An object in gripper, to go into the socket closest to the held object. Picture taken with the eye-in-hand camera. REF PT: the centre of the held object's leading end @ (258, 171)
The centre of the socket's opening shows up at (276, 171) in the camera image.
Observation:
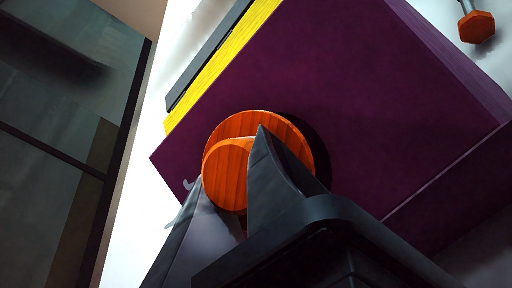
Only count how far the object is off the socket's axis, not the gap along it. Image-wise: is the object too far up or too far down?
Too far up
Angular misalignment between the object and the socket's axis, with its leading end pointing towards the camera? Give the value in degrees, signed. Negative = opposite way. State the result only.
-4
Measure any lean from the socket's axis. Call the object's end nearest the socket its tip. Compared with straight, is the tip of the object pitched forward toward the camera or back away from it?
The tip is pitched back away from the camera.
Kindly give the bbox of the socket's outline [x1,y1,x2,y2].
[227, 111, 331, 229]
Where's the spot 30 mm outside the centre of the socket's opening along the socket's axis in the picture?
(222, 186)
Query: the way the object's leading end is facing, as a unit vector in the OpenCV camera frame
[0.46, -0.06, 0.89]
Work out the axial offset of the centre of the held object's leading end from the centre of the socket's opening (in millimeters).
10.1
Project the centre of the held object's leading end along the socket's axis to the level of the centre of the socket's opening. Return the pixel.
(274, 166)
